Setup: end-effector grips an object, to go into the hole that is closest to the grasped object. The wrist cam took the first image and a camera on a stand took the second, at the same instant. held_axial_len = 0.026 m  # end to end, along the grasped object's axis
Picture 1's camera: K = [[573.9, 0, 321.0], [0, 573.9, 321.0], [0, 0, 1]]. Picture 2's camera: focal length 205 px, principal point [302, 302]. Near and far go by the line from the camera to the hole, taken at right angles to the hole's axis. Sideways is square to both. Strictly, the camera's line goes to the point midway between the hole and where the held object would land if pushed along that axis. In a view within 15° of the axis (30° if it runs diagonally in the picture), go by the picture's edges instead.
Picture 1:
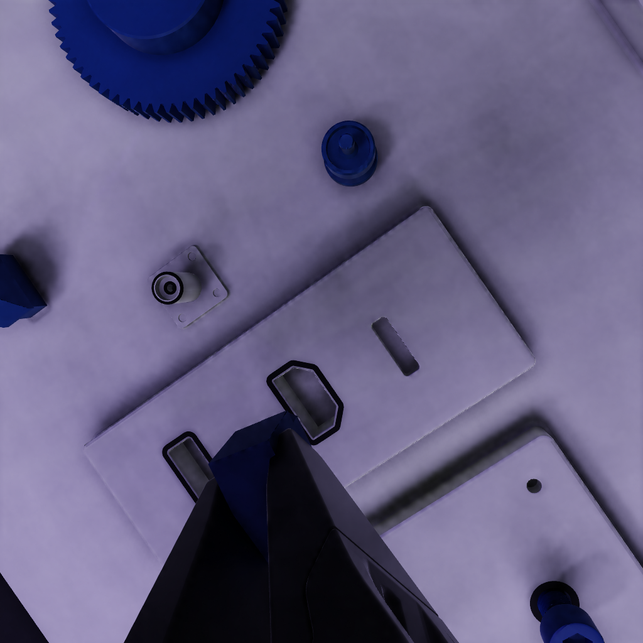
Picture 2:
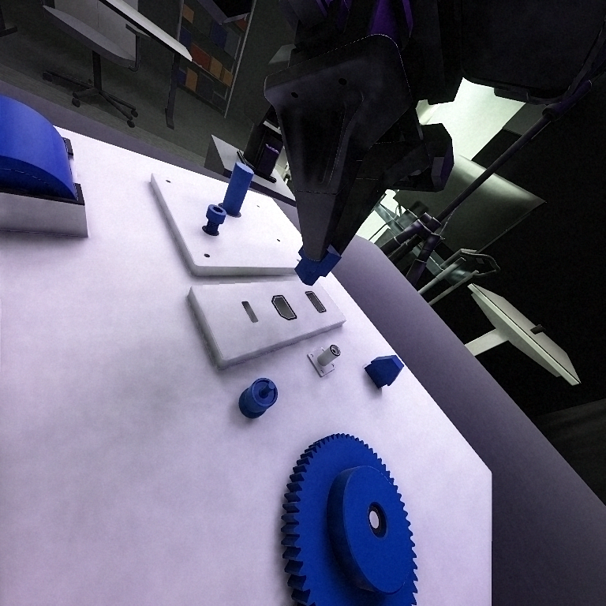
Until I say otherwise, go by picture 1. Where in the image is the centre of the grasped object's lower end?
[293, 447]
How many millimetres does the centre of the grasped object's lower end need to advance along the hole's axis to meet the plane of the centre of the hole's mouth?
27.0 mm
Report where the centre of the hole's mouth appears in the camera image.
[308, 399]
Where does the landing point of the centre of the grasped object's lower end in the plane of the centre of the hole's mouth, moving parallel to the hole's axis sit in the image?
[308, 418]
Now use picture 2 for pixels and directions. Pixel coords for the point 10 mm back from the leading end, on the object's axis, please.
[311, 265]
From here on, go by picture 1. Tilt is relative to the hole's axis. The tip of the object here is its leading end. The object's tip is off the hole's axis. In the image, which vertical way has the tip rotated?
Up
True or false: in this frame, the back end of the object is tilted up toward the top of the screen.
False
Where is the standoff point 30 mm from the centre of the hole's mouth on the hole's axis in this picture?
[291, 428]
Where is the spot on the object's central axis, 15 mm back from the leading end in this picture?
[277, 477]
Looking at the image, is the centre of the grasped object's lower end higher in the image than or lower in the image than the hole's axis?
Lower
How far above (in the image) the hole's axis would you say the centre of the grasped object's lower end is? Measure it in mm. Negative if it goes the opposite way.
-5.1
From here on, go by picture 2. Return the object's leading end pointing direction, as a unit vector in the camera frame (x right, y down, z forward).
[-0.55, 0.67, 0.49]
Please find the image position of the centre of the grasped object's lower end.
[302, 276]
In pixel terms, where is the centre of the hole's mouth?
[283, 307]
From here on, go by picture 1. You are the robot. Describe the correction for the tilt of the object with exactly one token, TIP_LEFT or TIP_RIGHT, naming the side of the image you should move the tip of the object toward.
TIP_LEFT
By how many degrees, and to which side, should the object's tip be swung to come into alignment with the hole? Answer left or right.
3 degrees, left
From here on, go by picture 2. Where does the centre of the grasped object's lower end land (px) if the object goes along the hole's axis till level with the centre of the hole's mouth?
[283, 302]
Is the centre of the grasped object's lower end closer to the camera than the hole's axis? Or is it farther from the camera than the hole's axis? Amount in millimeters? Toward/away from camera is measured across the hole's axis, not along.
4.7 mm farther
